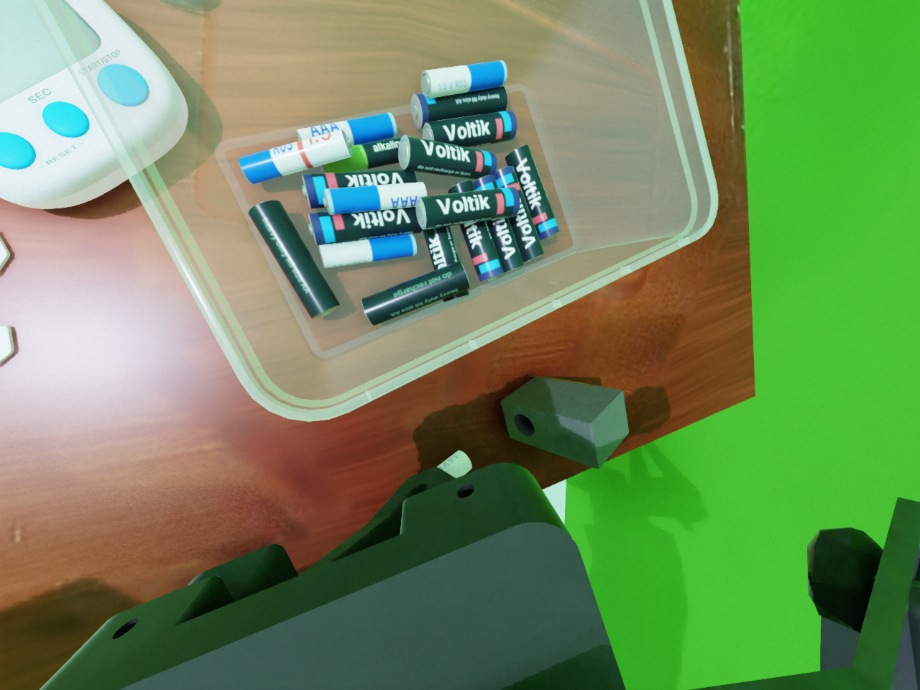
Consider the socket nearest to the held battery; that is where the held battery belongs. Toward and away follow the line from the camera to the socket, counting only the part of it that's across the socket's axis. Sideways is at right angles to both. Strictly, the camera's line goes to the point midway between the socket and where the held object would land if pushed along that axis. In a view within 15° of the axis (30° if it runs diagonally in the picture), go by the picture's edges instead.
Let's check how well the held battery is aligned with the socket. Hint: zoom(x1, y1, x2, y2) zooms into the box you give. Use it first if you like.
zoom(440, 400, 580, 540)
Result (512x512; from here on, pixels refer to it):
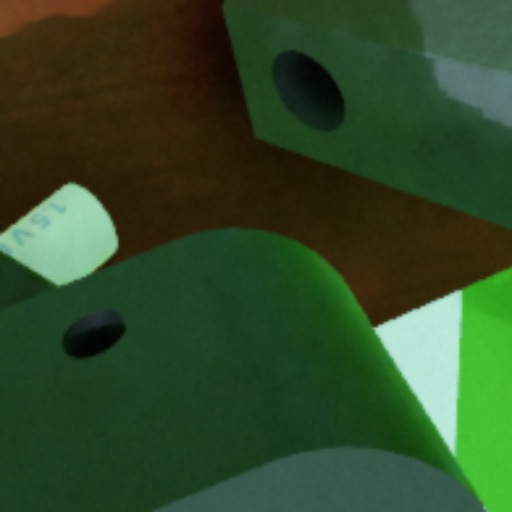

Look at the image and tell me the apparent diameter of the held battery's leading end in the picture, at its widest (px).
84

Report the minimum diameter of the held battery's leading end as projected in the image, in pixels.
35

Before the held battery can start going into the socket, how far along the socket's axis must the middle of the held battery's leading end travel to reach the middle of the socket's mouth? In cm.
3.5 cm

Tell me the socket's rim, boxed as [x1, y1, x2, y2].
[271, 50, 345, 131]

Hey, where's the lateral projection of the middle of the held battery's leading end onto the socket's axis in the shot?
(131, 238)

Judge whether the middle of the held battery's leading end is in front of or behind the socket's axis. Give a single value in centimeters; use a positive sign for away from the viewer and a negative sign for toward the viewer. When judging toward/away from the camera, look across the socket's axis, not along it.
+0.6

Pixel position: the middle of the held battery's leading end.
(91, 216)

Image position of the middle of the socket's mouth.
(307, 91)

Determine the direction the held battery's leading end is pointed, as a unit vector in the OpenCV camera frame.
[0.73, -0.37, 0.58]

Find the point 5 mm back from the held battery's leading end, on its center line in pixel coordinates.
(63, 239)

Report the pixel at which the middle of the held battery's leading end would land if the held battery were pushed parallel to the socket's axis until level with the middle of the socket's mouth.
(266, 77)

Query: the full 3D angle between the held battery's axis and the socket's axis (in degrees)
0
